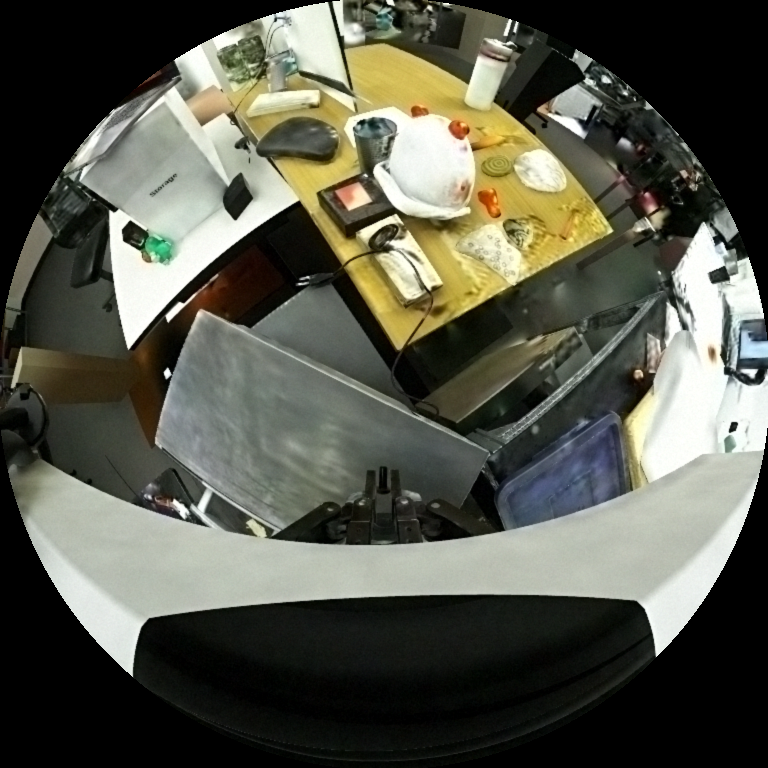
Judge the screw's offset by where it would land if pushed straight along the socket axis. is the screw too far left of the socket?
yes
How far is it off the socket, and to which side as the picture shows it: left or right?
2.2 mm to the left
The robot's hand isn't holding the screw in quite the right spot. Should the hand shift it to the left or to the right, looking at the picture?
It should shift it to the right.
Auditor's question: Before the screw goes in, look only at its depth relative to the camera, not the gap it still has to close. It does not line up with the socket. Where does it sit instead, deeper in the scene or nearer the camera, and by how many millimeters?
Nearer the camera, 15.4 mm
